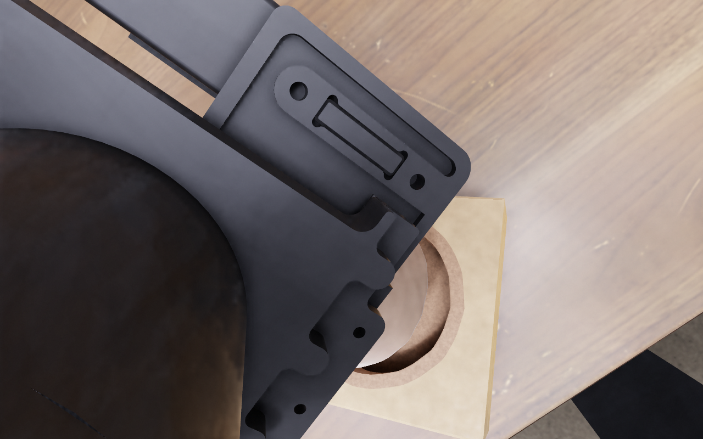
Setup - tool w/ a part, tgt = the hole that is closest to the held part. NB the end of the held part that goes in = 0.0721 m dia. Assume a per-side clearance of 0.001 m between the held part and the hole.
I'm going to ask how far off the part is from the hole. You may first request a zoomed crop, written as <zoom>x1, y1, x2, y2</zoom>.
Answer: <zoom>210, 99, 550, 439</zoom>
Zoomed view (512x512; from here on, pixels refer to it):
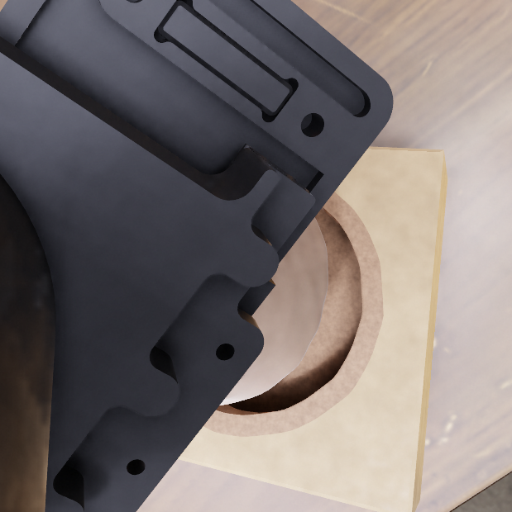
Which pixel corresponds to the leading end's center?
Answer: [222, 282]
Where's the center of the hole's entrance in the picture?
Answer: [245, 292]
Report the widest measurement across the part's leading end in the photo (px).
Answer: 236
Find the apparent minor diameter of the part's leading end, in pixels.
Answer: 193
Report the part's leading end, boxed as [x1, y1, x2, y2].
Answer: [132, 171, 330, 404]
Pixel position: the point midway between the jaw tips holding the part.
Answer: [98, 216]
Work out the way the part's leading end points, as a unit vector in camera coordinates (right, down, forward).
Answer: [0.55, 0.29, 0.79]
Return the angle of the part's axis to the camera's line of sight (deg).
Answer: 34
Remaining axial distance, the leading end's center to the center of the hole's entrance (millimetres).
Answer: 12.2 mm
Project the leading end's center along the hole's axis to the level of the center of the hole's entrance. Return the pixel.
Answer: [235, 287]
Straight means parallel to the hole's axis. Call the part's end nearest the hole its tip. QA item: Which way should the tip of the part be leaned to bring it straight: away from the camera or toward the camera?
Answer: The tip should be leaned 12° away from the camera.
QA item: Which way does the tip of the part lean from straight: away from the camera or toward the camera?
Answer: The tip leans 12° toward the camera.
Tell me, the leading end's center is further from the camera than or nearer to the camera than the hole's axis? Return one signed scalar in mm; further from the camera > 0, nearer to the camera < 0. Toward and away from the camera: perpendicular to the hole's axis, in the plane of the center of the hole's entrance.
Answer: 3.9
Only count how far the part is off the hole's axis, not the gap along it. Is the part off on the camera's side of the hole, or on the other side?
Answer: the other side
